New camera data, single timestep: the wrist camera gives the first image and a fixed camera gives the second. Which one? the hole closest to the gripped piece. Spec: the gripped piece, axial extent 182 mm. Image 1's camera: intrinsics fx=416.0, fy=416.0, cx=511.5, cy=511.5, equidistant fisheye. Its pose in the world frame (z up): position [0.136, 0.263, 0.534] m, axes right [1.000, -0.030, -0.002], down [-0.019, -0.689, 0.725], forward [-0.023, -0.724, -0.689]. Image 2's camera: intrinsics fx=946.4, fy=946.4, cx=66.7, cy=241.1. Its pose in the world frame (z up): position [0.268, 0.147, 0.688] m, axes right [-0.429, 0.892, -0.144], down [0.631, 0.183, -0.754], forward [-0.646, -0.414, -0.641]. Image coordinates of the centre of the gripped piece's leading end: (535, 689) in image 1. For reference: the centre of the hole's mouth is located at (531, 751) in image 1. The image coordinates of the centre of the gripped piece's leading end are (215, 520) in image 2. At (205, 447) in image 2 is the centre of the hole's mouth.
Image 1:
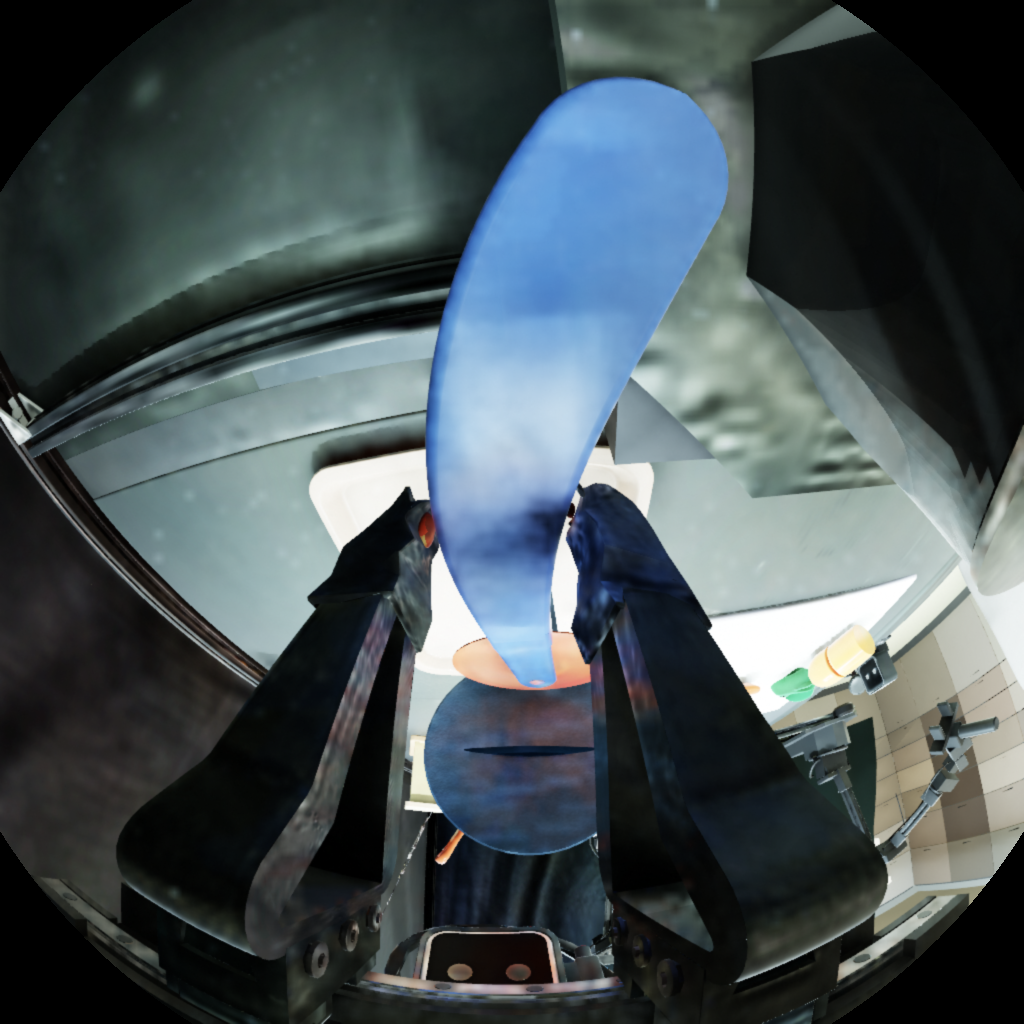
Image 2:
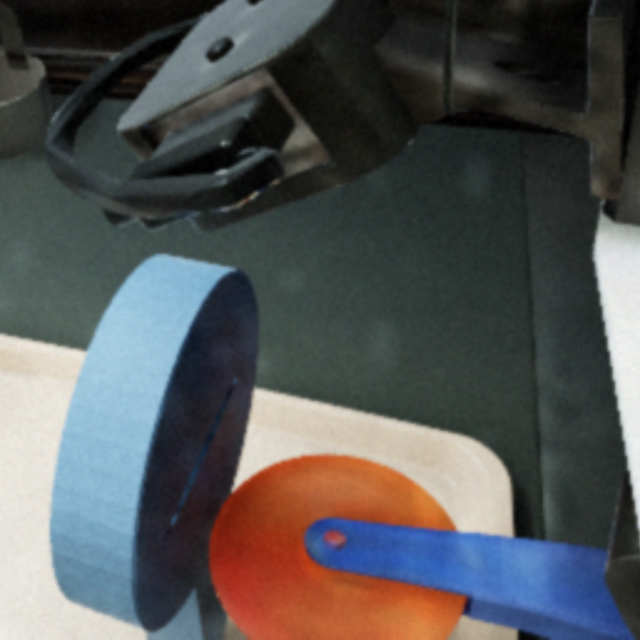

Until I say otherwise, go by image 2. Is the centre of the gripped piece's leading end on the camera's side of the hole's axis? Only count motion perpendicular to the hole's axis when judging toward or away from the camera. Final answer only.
no
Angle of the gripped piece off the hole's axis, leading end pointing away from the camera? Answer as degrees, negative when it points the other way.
2
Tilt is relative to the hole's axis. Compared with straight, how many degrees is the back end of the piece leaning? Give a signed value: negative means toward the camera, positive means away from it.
-2°
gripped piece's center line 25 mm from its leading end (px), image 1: (536, 669)
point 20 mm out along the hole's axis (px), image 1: (531, 741)
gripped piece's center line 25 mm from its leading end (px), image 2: (313, 549)
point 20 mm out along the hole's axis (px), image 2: (288, 471)
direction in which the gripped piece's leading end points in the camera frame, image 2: [-0.88, -0.16, 0.44]
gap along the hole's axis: 2.1 mm
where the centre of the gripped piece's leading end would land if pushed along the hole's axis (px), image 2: (208, 517)
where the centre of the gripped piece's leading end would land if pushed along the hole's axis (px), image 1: (535, 690)
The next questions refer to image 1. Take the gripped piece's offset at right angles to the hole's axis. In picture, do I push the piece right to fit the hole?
No
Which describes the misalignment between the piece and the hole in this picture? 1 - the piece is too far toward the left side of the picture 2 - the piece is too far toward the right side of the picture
2
